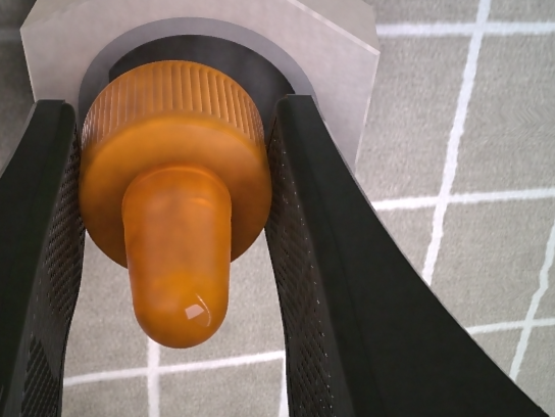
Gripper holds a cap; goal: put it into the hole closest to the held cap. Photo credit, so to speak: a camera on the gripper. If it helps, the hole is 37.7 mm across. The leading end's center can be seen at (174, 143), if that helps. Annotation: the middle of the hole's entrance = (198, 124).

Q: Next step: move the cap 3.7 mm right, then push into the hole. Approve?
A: Not yet. Swing the cap's back end 7° left and 14° farther from the camera, pivoting on its leading end. Then make that move, and guide it straight in.
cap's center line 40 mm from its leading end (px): (182, 294)
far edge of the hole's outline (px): (184, 196)
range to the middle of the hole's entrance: 12.3 cm
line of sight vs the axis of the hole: 39°
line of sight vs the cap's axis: 28°
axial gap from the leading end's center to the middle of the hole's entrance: 5.6 mm
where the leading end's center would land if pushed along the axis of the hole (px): (178, 124)
